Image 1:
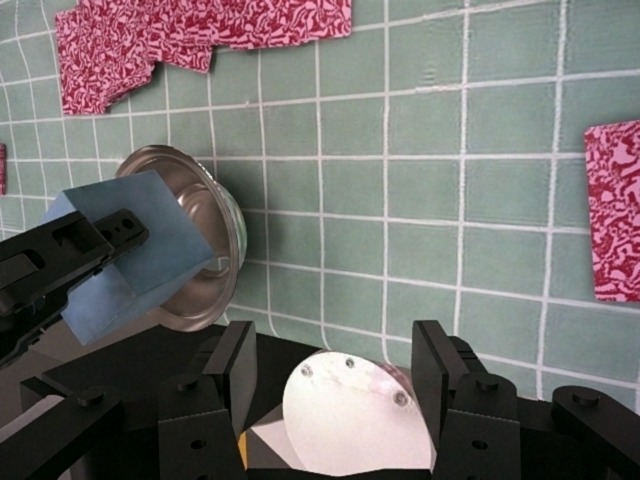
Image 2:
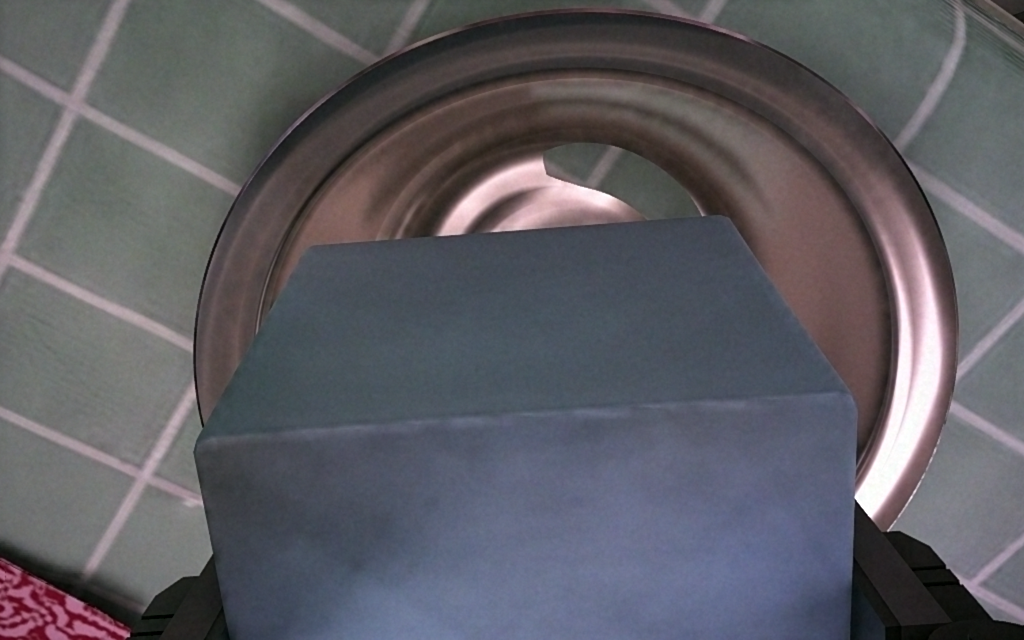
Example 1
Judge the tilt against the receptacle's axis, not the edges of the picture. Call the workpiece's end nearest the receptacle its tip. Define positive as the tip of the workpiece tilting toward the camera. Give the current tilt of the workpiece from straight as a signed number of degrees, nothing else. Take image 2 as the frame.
-7
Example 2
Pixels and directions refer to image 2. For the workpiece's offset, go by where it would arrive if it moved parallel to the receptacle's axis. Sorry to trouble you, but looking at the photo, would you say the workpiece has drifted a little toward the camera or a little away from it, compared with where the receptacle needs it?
toward
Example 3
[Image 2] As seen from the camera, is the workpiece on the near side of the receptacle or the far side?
near
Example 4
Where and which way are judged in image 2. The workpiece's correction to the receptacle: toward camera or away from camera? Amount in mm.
Away from camera, 1 mm.
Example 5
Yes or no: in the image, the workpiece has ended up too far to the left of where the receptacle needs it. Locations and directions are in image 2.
Yes
